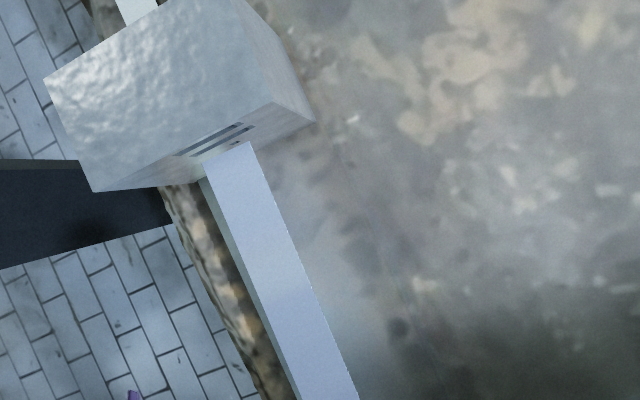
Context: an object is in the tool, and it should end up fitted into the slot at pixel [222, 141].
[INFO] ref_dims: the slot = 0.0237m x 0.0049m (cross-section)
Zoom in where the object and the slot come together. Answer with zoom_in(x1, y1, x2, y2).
zoom_in(90, 40, 370, 320)
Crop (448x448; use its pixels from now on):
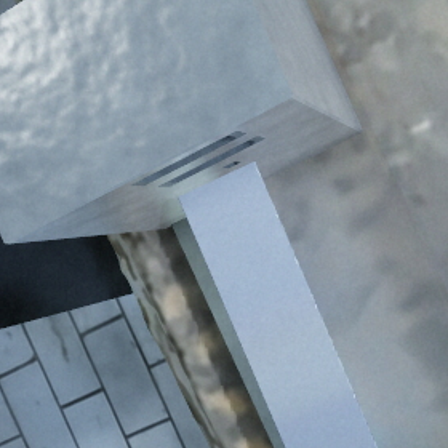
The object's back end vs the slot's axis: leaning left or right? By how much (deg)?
1° left
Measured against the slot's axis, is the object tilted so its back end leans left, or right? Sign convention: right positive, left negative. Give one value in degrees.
-1
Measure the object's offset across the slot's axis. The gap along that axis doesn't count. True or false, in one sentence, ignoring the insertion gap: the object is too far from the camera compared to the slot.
False, it is not too far from the camera.
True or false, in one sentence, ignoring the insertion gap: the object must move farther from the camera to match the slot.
True, it must move farther from the camera.
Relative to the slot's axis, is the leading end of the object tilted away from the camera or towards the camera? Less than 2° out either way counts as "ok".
ok
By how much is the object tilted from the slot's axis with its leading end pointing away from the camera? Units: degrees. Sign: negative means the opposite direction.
+1
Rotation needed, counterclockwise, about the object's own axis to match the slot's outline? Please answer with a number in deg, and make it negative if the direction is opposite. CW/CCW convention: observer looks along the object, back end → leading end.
+6
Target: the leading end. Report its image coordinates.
(216, 179)
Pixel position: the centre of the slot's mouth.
(211, 162)
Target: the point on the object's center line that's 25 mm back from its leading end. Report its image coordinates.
(259, 280)
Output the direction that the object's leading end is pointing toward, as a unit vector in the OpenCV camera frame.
[-0.39, -0.92, 0.00]
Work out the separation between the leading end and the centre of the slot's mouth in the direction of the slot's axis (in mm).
5.6
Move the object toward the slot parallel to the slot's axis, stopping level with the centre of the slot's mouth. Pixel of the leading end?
(206, 157)
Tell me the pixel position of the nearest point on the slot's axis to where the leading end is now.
(221, 184)
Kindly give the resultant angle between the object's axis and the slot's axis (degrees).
1
